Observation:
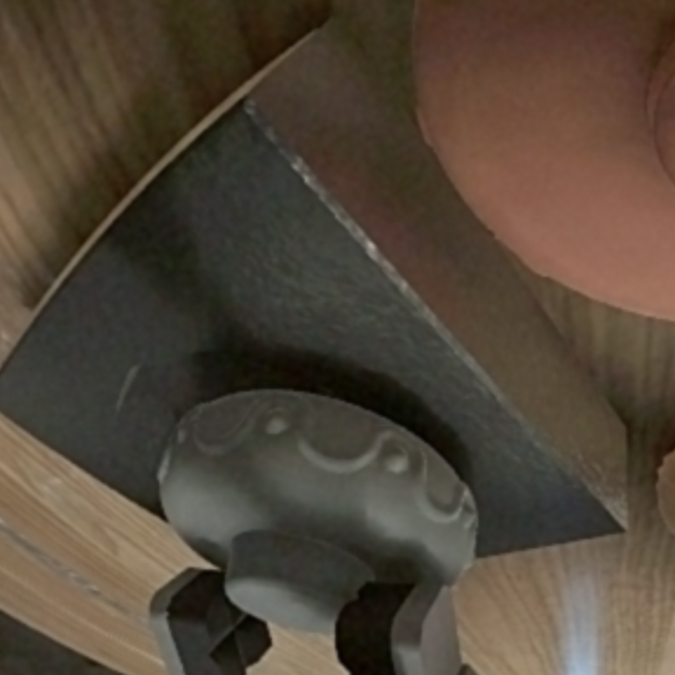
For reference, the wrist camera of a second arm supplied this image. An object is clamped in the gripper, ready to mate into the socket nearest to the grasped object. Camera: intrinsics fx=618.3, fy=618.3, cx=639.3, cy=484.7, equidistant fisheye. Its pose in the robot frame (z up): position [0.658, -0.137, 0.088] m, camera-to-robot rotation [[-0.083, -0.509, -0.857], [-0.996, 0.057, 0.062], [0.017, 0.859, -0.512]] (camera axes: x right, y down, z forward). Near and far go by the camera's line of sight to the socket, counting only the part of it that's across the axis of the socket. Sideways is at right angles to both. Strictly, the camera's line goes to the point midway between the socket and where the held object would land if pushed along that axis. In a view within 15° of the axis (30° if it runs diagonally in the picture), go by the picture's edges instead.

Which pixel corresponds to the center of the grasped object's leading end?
(325, 477)

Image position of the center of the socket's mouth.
(258, 462)

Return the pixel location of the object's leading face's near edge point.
(359, 399)

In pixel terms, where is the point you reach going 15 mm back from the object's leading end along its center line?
(306, 550)

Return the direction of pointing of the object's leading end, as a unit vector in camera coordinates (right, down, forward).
[-0.01, -0.85, 0.52]

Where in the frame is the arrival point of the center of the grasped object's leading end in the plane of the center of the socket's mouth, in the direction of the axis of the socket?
(329, 461)

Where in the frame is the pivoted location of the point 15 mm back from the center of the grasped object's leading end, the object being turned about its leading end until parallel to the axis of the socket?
(307, 550)

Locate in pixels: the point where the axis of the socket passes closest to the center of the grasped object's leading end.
(253, 478)

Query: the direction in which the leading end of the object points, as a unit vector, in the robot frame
[-0.01, -0.01, -1.00]

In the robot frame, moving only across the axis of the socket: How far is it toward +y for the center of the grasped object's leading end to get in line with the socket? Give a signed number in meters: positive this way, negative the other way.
0.017

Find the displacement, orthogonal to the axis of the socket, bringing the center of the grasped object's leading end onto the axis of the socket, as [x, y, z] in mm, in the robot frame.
[1.7, 16.9, 0.0]

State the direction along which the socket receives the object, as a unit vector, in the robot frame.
[0.00, 0.00, -1.00]
